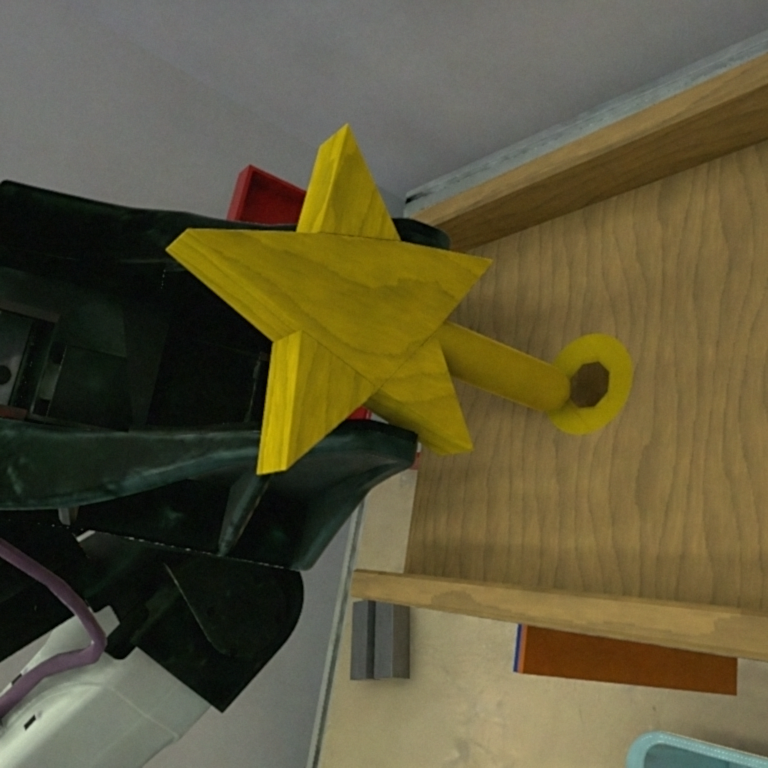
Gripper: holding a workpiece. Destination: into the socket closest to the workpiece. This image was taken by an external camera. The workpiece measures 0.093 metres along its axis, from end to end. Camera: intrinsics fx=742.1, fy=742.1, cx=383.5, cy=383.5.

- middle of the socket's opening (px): (585, 383)
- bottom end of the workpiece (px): (557, 392)
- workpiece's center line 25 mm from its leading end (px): (477, 360)
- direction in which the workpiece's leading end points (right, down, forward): [0.81, 0.28, 0.52]
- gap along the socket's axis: 2.2 mm
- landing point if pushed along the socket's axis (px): (563, 395)
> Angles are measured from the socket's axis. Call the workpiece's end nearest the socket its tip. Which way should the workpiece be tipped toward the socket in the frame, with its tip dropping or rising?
dropping
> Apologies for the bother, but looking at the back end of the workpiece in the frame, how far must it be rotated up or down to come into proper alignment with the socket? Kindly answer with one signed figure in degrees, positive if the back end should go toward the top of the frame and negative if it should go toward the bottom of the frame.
+2.1°
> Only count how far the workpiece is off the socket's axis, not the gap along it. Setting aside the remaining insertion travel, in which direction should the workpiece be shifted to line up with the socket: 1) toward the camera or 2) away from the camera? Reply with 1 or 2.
1
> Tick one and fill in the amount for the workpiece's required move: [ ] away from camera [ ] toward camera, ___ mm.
Toward camera, 4.3 mm
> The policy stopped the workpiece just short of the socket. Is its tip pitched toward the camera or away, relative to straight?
Its tip is pitched toward the camera.
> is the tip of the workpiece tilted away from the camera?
no
